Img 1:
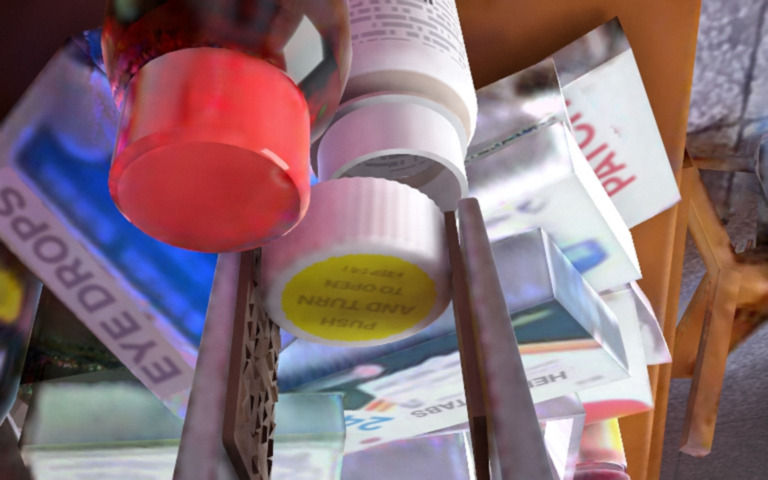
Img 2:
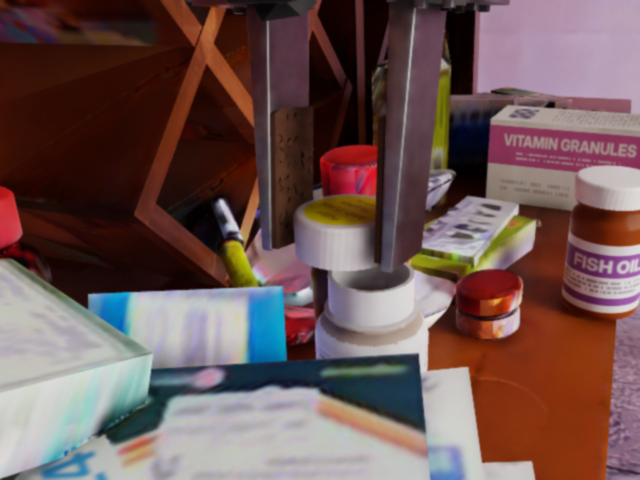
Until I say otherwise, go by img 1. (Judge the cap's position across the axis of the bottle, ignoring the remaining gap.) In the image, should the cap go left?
No
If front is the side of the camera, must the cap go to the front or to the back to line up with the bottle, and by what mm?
To the front, 1.4 mm.
